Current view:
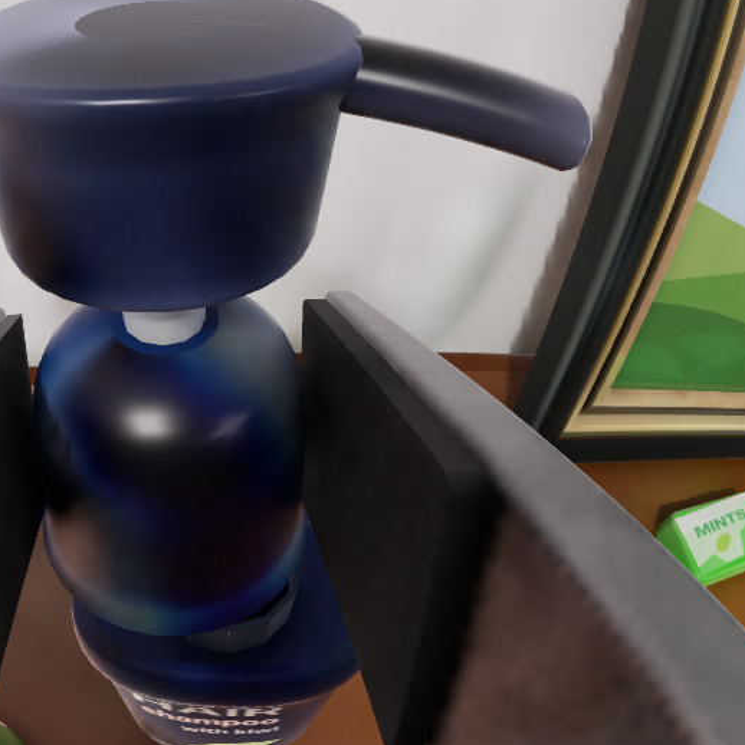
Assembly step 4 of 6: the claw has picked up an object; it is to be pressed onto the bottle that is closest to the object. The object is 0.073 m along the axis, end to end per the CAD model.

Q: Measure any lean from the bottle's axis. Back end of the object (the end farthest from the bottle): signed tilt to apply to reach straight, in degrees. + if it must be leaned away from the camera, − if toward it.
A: -5°

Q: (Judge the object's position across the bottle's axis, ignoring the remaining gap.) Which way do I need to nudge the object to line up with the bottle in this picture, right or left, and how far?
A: Right, 9.2 mm

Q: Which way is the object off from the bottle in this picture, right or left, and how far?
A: Left, 9.2 mm

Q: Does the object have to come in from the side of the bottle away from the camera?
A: No

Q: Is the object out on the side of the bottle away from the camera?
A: No

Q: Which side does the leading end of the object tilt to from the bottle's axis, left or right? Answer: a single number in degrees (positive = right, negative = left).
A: -2

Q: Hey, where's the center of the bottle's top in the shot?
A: x=228, y=558

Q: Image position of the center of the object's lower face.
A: x=174, y=511

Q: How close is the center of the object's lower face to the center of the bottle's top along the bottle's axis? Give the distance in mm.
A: 38.4 mm

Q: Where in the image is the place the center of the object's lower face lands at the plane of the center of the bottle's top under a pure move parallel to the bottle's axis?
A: x=185, y=595
